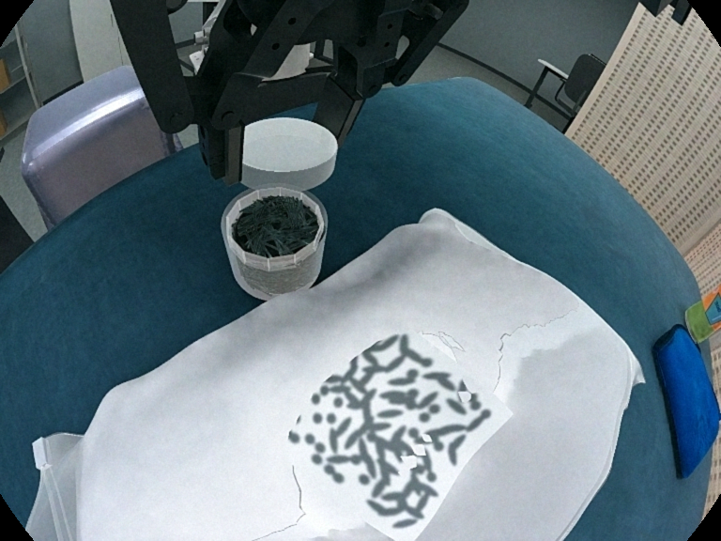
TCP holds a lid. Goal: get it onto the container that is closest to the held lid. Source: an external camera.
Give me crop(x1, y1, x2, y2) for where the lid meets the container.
crop(120, 60, 370, 310)
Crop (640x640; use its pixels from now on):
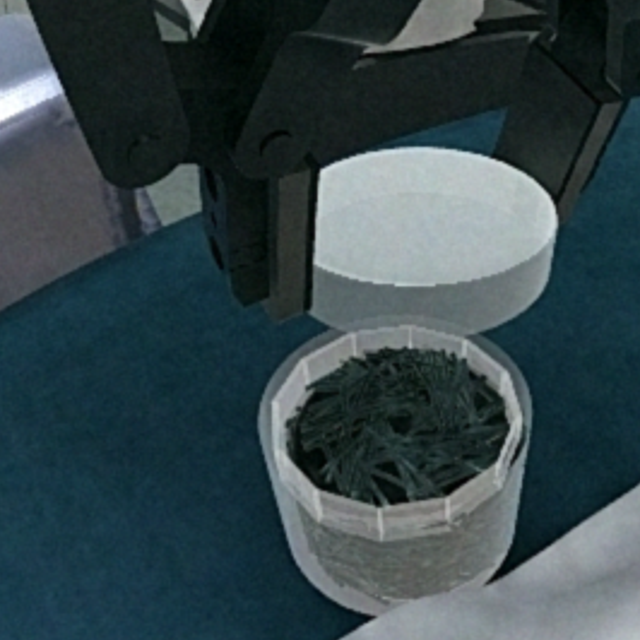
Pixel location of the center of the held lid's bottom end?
[417, 256]
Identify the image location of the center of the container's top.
[394, 408]
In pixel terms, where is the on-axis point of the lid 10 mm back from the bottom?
[418, 214]
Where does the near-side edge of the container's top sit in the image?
[397, 512]
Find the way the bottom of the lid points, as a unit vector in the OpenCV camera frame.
[-0.19, 0.57, 0.80]
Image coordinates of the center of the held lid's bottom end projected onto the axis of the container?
[393, 358]
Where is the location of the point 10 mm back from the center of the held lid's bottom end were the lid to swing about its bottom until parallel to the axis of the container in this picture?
[418, 215]
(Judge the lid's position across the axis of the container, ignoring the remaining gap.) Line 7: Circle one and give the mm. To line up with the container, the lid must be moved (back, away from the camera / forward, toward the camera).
Forward, toward the camera, 30.3 mm
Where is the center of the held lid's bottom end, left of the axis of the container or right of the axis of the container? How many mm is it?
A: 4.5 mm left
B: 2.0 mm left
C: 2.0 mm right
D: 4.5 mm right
D
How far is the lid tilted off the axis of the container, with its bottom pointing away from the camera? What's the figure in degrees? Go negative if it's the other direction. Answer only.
-1
